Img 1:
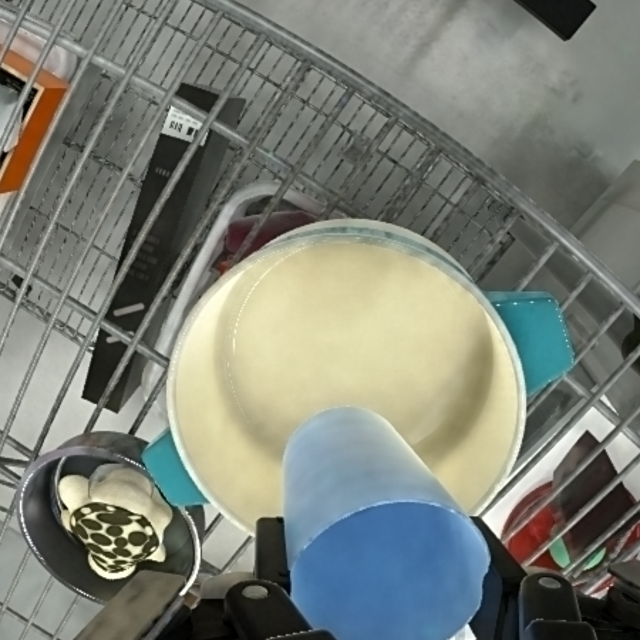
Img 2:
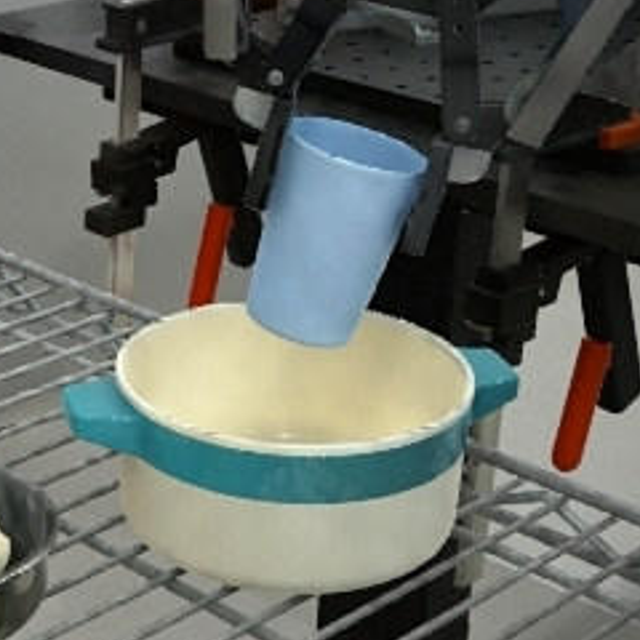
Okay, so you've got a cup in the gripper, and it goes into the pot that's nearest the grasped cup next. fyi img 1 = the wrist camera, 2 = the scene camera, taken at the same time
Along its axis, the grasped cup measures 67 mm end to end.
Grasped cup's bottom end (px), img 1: (342, 460)
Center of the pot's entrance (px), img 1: (343, 419)
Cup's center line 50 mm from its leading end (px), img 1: (375, 551)
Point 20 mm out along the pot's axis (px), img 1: (338, 448)
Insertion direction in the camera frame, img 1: [0.17, -0.50, 0.85]
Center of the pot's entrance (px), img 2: (293, 367)
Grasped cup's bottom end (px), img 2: (297, 324)
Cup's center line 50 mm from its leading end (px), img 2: (342, 190)
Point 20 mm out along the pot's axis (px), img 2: (296, 314)
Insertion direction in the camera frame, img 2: [0.00, 0.92, 0.39]
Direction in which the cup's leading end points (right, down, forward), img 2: [-0.24, 0.89, 0.38]
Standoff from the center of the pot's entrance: 18.4 mm
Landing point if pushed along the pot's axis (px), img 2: (295, 373)
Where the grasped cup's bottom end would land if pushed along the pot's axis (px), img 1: (346, 433)
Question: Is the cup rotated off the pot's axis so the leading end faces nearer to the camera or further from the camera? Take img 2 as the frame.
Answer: Nearer
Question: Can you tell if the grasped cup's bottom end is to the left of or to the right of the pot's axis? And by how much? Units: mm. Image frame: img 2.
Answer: Right, 0.7 mm
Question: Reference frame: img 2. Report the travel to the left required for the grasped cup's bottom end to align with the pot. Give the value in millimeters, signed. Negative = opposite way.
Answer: +0.7
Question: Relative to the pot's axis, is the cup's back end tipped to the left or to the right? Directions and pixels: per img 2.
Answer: Right
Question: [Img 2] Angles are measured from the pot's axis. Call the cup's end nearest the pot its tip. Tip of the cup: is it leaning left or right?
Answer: Left.
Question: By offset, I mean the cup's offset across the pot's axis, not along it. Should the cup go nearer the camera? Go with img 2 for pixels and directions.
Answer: No
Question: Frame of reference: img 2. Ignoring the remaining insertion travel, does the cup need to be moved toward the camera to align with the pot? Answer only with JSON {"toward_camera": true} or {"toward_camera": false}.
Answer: {"toward_camera": false}
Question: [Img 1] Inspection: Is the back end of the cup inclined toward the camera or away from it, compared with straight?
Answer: The back end is inclined 5° toward the camera.
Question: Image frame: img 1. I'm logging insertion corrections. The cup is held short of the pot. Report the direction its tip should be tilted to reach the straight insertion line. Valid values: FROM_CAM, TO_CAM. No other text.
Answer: TO_CAM
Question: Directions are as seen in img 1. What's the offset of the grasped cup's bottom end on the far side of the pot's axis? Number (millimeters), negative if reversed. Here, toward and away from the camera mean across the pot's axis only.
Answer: +4.8
